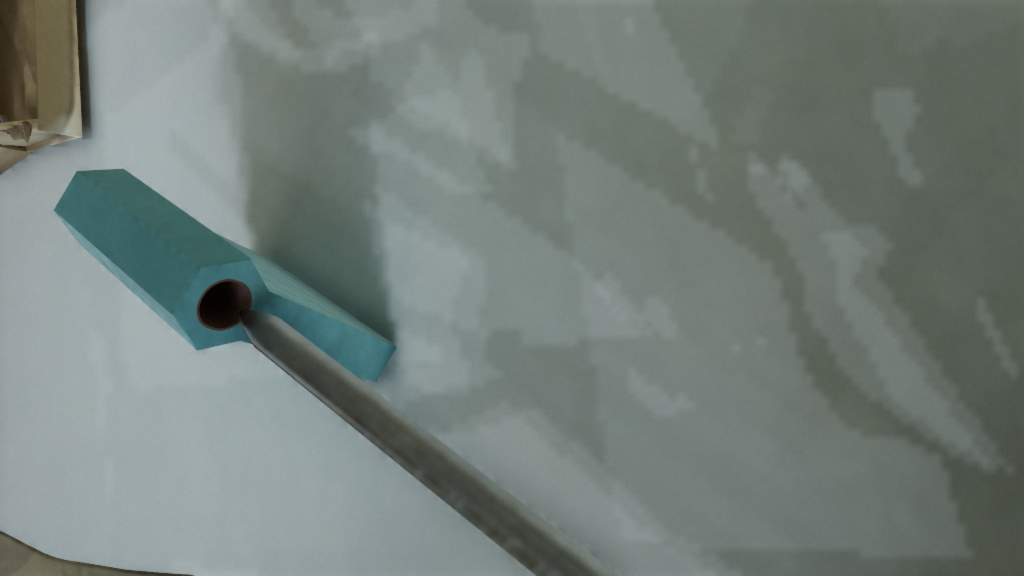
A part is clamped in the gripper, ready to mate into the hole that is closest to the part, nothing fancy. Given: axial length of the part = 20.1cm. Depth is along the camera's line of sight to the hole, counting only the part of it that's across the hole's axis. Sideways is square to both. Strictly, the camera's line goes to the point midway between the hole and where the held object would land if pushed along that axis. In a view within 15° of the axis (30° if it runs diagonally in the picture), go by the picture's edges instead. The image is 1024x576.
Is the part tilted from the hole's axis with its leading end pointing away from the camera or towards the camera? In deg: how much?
4° towards
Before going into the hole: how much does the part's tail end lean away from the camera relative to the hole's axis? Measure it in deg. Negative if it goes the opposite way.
4
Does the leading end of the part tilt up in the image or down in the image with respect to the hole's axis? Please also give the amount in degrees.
0°
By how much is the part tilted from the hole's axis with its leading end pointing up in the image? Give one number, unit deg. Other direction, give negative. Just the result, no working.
0
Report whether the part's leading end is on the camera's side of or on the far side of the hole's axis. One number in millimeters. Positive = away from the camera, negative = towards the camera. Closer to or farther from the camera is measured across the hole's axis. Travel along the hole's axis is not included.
3.5
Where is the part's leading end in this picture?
(242, 313)
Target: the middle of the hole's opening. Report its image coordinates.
(225, 305)
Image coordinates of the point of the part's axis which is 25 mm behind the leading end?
(333, 386)
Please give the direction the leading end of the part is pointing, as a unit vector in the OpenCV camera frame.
[-0.74, -0.43, 0.52]
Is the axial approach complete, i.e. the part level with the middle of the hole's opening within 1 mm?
Yes
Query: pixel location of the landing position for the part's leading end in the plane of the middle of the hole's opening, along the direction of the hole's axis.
(241, 311)
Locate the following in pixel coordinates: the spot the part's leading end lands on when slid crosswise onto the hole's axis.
(226, 306)
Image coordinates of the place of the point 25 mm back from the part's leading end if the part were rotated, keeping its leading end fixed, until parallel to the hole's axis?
(327, 380)
